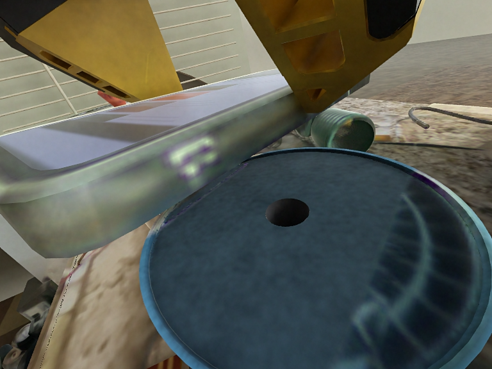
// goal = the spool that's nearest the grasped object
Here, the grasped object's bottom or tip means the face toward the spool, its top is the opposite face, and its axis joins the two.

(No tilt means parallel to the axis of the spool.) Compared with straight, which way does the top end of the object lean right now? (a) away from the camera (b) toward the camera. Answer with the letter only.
a
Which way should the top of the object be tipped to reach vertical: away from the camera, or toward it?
toward
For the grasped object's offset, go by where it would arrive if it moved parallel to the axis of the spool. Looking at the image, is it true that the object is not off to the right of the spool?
Yes
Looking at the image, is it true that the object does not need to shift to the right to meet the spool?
No
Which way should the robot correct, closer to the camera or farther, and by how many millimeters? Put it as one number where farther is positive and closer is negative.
-29.0 mm
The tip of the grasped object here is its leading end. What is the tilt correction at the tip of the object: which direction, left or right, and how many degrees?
Right, 3°
